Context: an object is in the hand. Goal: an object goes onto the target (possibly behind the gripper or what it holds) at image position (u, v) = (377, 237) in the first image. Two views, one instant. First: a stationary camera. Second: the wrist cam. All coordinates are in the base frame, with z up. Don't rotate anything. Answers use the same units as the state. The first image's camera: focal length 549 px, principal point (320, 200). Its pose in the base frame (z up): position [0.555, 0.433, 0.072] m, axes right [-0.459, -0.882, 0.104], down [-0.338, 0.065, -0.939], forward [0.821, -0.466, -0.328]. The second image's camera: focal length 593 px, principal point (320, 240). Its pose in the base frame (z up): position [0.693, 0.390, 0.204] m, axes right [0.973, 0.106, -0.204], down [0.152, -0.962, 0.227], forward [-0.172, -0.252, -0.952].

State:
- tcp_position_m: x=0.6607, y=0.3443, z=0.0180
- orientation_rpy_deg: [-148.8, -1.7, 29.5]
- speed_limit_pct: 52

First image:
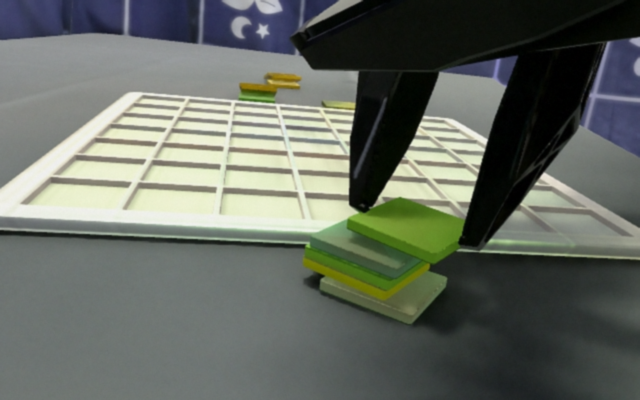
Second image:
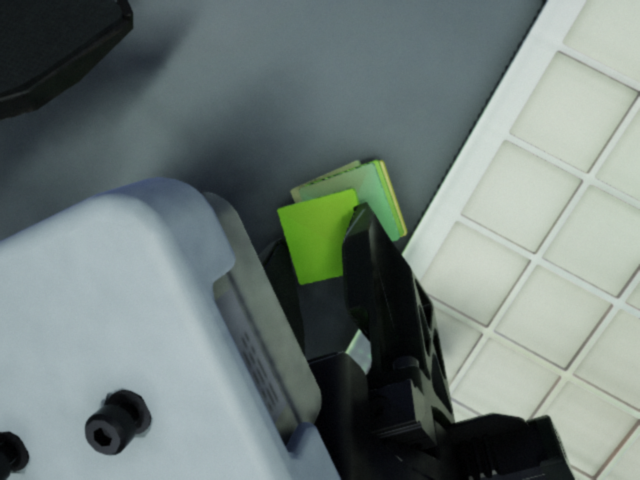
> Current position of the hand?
x=0.6607, y=0.3443, z=0.0180
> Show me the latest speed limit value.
52%
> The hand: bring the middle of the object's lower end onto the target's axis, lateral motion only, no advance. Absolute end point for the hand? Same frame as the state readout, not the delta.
x=0.6663, y=0.3520, z=0.0180
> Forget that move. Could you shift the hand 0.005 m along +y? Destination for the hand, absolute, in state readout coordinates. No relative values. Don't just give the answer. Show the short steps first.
Now at x=0.6607, y=0.3443, z=0.0180
Move by x=0.0000, y=0.0050, z=0.0000
x: 0.6607 + 0.0000 = 0.6607
y: 0.3443 + 0.0050 = 0.3493
z: 0.0180 + 0.0000 = 0.0180
=> x=0.6607, y=0.3493, z=0.0180
